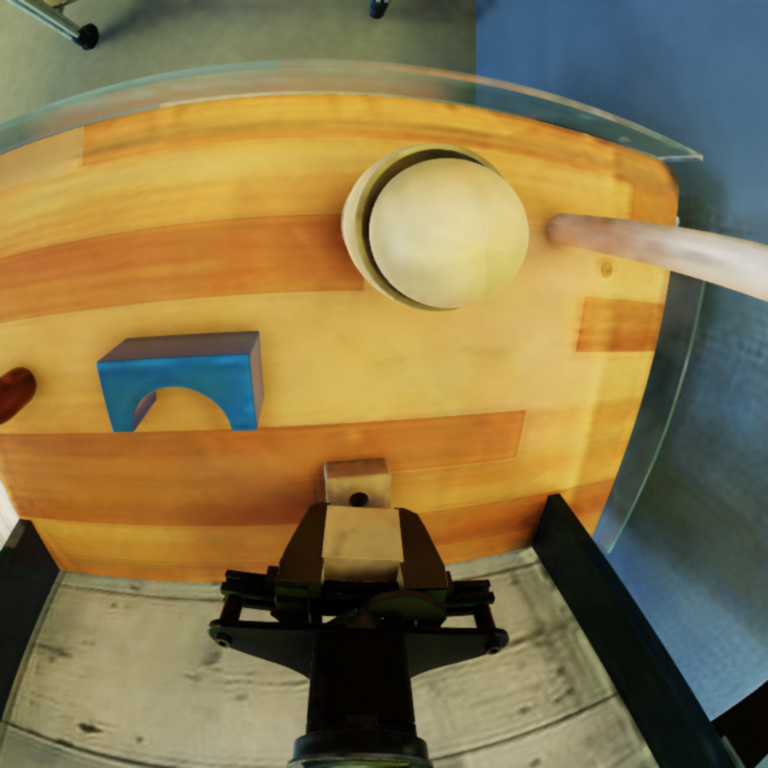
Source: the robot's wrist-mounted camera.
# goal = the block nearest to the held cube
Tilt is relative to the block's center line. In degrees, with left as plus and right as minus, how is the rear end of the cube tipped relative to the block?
+8°
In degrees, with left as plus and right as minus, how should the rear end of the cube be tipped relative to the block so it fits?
-8°
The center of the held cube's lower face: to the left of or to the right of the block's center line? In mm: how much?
left, 2.0 mm
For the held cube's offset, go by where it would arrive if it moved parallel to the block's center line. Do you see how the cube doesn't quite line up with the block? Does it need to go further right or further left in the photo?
It needs to go further right.
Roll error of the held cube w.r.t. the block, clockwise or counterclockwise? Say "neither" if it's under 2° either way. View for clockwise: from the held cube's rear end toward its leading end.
clockwise
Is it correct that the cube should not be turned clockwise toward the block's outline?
Yes
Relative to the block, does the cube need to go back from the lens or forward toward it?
Forward toward the lens, 2.4 mm.
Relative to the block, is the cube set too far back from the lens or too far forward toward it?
Too far back from the lens, 2.4 mm.
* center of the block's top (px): [359, 501]
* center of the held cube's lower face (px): [360, 531]
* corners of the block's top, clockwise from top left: [325, 479], [392, 473], [390, 520], [328, 526]
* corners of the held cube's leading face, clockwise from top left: [327, 504], [398, 508], [390, 553], [326, 550]
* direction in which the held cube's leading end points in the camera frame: [-0.04, -0.41, 0.91]
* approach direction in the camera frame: [-0.18, -0.40, 0.90]
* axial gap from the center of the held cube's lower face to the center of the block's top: 17.1 mm
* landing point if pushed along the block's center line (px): [355, 505]
